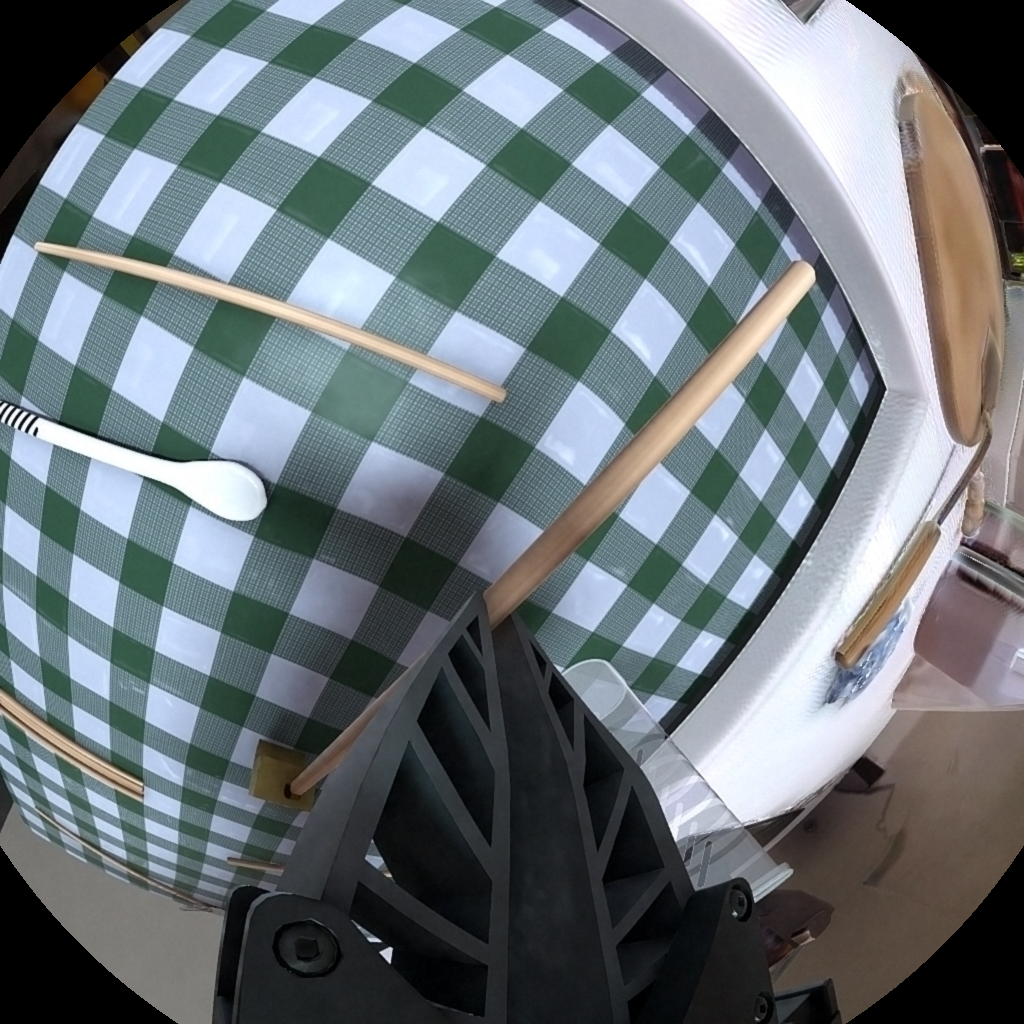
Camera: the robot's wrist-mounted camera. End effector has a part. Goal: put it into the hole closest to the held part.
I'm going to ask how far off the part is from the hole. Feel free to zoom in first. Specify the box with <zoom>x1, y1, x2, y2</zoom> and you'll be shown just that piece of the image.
<zoom>240, 740, 340, 840</zoom>
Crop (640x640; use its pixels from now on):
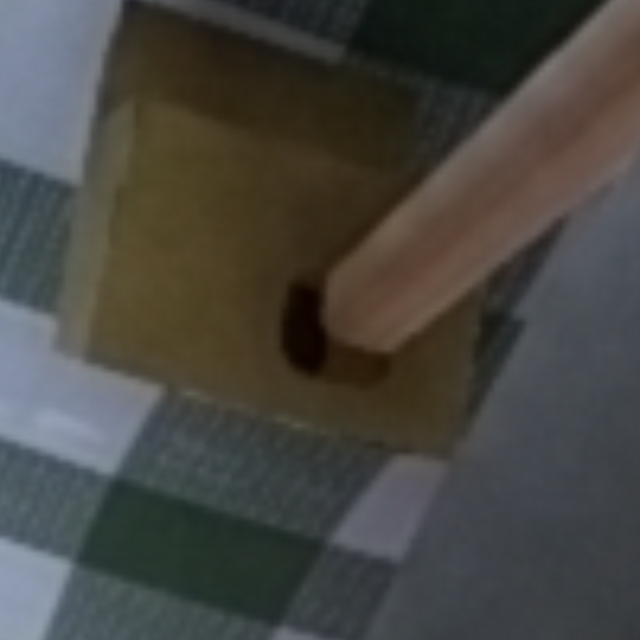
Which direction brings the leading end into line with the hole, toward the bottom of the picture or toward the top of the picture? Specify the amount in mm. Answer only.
Down, 1 mm
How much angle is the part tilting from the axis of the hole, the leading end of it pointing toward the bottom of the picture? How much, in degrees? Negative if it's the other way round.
11
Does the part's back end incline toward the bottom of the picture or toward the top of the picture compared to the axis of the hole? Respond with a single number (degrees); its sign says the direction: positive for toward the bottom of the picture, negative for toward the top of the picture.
-11
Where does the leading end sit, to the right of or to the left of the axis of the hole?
Right
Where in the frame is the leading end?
[360, 312]
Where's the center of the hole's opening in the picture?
[339, 327]
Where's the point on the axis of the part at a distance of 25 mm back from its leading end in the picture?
[435, 246]
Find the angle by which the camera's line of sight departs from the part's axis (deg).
17°
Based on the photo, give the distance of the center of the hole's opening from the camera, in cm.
22.4 cm
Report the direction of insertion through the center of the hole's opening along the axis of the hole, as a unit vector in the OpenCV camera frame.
[-0.59, 0.56, 0.58]
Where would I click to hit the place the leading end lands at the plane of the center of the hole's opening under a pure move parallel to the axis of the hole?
[353, 312]
